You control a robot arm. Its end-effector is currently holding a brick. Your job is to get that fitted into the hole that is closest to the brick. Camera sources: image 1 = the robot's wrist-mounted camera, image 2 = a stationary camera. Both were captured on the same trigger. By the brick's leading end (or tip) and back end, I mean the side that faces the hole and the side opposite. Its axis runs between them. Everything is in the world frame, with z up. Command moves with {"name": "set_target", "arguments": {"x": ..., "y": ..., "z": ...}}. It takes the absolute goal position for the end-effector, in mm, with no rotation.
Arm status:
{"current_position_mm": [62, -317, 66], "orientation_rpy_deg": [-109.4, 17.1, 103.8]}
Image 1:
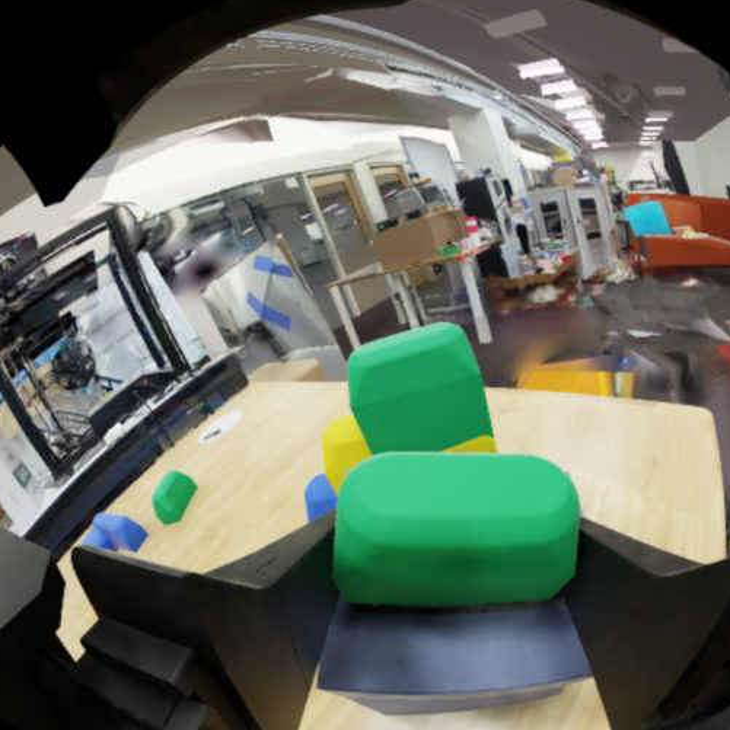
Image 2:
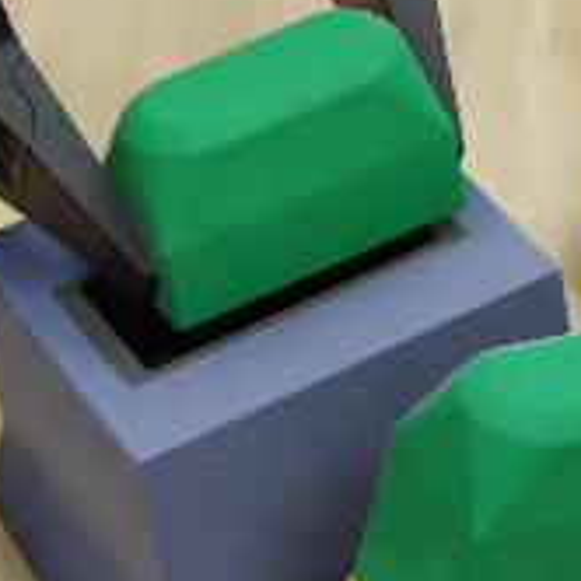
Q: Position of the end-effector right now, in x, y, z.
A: [62, -317, 66]
